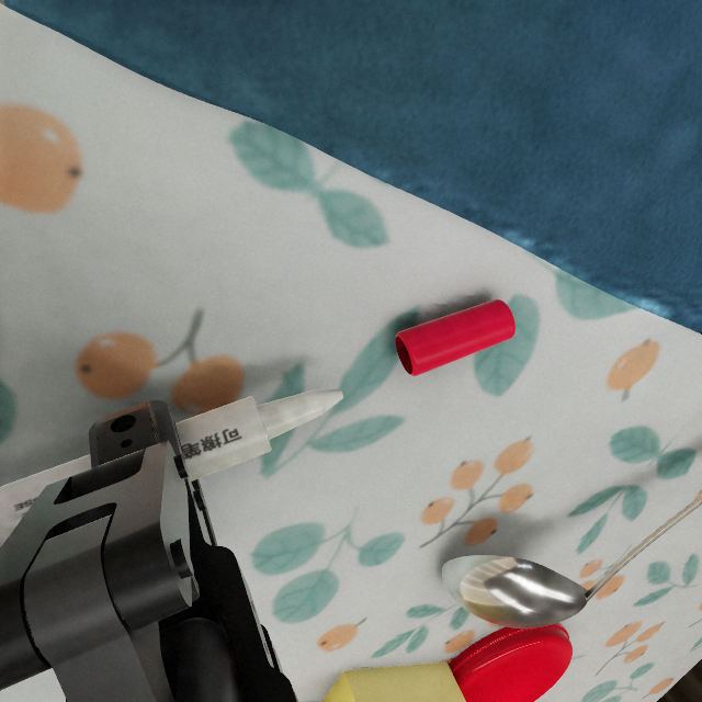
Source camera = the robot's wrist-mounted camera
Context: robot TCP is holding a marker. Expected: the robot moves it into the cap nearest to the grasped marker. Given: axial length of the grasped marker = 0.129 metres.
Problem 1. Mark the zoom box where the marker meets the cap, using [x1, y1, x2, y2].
[210, 260, 440, 490]
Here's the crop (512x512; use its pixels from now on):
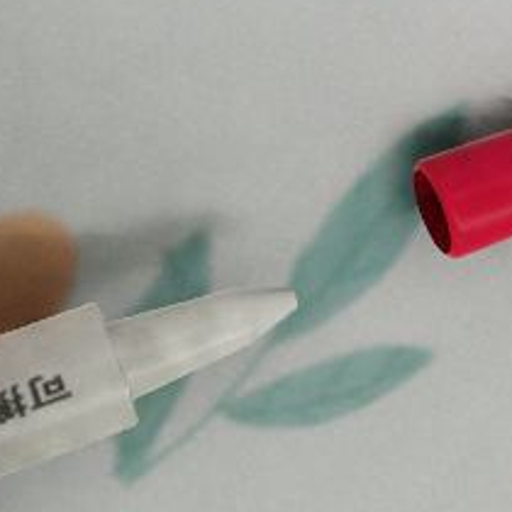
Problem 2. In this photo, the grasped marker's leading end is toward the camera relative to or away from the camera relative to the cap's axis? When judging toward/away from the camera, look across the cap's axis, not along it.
toward
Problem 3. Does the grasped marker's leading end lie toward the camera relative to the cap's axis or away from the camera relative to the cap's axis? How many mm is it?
6.8 mm toward
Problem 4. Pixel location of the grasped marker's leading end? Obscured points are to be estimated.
(294, 296)
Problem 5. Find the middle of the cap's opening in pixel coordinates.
(431, 212)
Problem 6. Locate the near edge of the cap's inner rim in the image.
(442, 207)
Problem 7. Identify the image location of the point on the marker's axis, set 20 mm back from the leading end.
(158, 346)
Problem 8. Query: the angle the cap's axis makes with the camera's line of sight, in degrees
75
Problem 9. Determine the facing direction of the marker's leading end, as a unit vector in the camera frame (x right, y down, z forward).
[0.92, -0.33, 0.22]
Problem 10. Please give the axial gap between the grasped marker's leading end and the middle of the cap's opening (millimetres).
24.5
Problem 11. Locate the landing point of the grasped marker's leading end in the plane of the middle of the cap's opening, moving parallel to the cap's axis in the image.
(454, 237)
